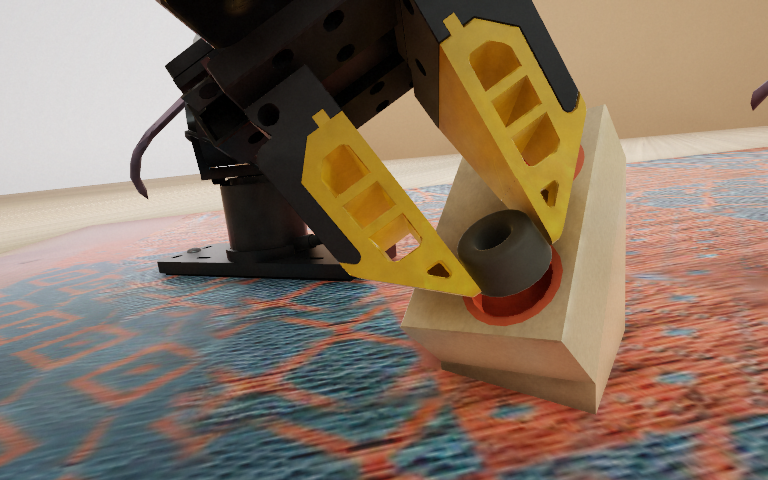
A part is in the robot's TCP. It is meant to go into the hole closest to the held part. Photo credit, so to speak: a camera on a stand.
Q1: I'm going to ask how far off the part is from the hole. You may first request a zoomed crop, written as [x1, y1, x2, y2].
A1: [440, 210, 610, 380]
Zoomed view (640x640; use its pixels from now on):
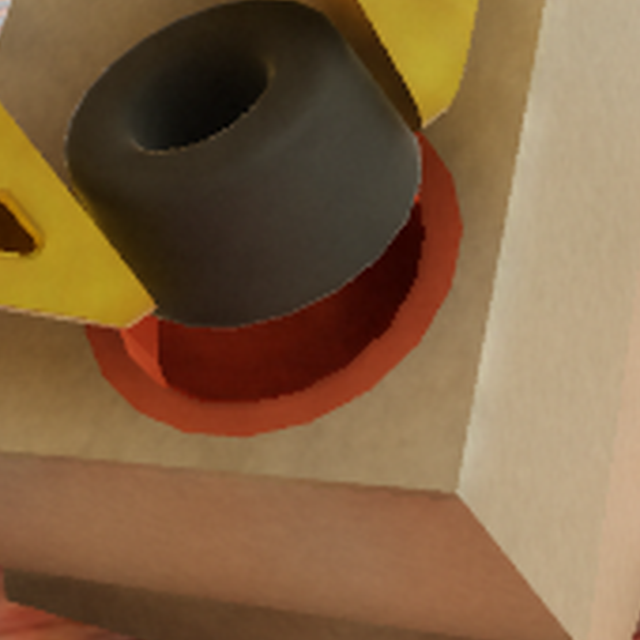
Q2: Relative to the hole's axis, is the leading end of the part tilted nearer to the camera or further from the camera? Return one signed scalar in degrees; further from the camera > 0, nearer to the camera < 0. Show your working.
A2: Leading end at (268, 216)
10 mm back along its center line: (214, 126)
If it were straight, that would be at (214, 146)
The difference has a component of 18.2 px further from the camera
At about 9.42 px/mm, that's 18.2 / 9.42 = 1.9 mm
Its tail end leans asin(1.9 / 10) = 11° that way, so its leading end points nearer to the camera
Final answer: -11
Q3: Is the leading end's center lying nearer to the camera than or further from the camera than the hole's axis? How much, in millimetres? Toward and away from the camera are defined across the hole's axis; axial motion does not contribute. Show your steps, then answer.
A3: Leading end at (268, 216), hole at (260, 257)
Gap along the axis ≈ 4.9 mm
Pushed straight in, it lands at (293, 247)
Its miss has a component of 11.3 px nearer to the camera
Scale that way ≈ 9.58 px/mm
Offset = 11.3 / 9.58 = 1.2 mm
Final answer: Nearer, 1.2 mm
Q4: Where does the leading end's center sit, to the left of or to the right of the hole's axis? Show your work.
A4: Leading end at (268, 216), hole at (260, 257)
Gap along the axis ≈ 4.9 mm
Pushed straight in, it lands at (293, 247)
Its miss has a component of 31.7 px to the right
Scale that way ≈ 12.35 px/mm
Offset = 31.7 / 12.35 = 2.6 mm
Final answer: Right
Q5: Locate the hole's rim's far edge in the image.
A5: (187, 163)
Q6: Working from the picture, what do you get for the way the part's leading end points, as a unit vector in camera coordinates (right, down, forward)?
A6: [0.54, 0.72, 0.43]
